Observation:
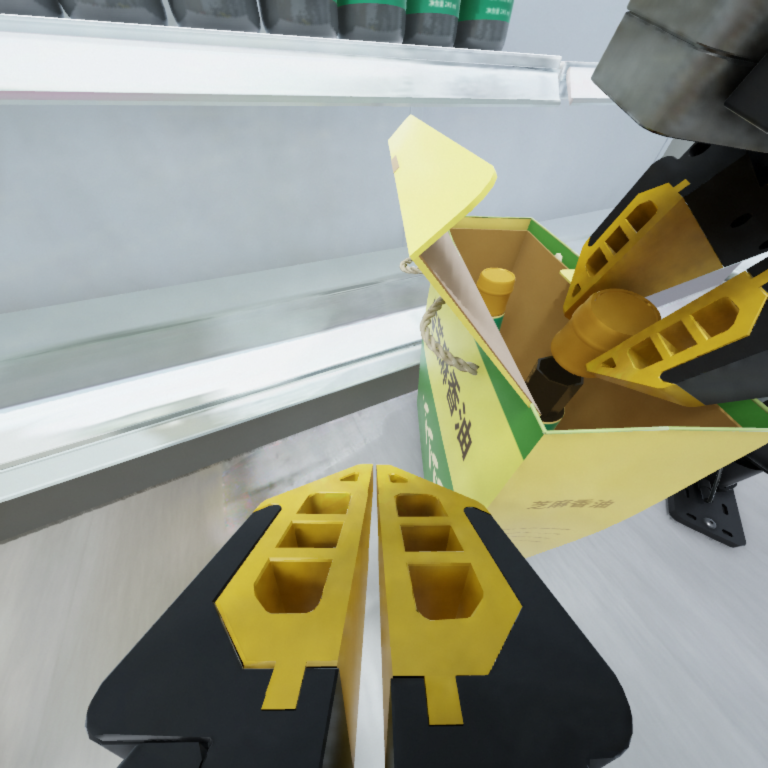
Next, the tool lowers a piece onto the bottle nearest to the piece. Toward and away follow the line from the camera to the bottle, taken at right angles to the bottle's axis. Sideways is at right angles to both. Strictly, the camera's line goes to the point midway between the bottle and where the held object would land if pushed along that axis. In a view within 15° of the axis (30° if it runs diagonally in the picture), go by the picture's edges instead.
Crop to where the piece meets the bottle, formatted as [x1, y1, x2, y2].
[520, 250, 660, 390]
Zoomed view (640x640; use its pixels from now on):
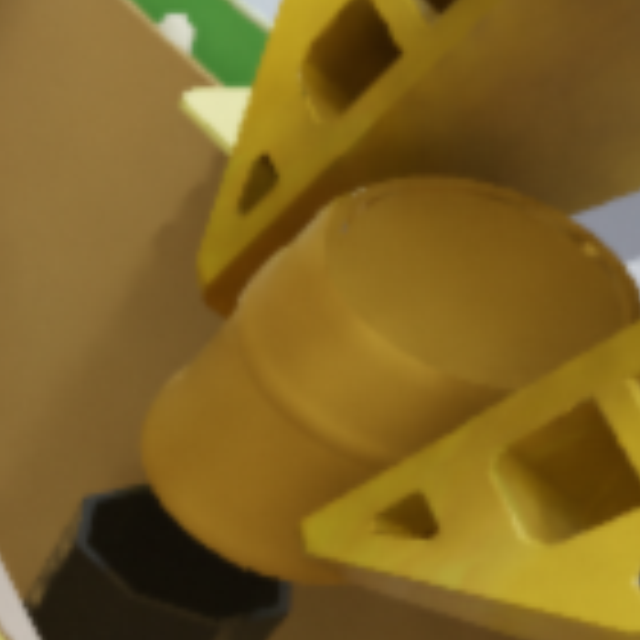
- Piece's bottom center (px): [280, 469]
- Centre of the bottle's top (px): [184, 551]
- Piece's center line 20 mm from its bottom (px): [388, 366]
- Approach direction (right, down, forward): [-0.01, 0.68, 0.73]
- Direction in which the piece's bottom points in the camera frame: [0.04, 0.48, 0.88]
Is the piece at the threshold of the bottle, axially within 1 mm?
No
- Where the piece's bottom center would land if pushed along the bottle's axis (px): [221, 552]
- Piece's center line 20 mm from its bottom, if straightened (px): [376, 336]
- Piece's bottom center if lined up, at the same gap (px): [241, 468]
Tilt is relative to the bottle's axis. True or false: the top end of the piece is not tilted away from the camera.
True
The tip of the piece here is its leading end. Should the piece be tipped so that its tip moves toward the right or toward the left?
Its tip should move toward the right.
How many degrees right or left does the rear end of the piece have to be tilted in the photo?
7.7° left.
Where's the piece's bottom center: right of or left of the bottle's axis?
Right
